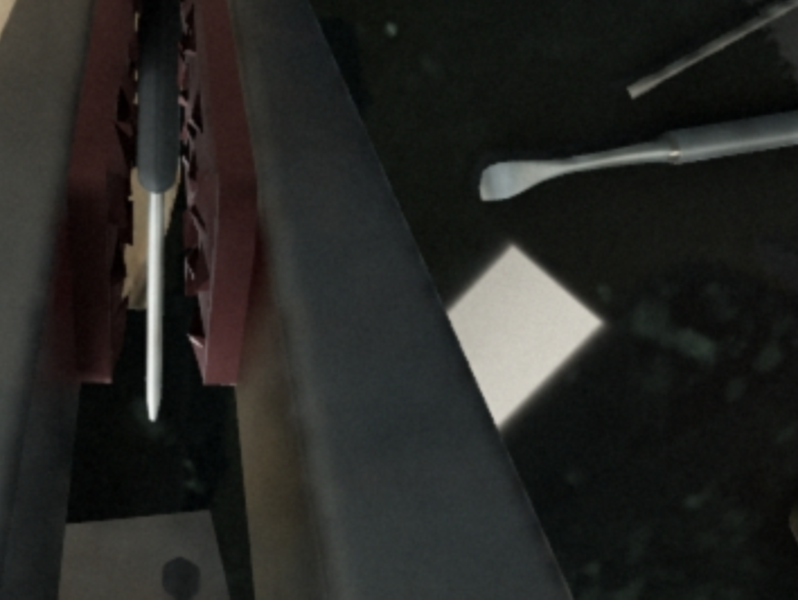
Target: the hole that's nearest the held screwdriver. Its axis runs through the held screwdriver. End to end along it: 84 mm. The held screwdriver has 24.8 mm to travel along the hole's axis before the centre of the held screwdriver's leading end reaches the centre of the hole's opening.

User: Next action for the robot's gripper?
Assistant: Tilt the held screwdriver's tail end 4° right and 6° toward the camera, pivoting on its leading end. Shift the held screwdriver 5.8 mm right and 3.5 mm toward the camera. Then guide it straight in.

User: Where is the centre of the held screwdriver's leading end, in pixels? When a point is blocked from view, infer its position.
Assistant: (153, 417)

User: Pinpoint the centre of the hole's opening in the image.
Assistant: (181, 578)

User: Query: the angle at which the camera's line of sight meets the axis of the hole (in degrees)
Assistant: 30°

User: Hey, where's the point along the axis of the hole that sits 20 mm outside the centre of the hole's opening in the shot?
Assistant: (194, 477)

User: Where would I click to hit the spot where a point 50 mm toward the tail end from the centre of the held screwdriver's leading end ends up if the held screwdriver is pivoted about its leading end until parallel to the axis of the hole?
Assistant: (187, 50)

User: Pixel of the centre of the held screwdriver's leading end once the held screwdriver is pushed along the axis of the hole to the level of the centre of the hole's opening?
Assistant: (141, 543)

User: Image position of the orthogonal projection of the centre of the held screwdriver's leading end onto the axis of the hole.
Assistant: (198, 451)

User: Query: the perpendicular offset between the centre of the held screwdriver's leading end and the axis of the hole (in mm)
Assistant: 6.8 mm
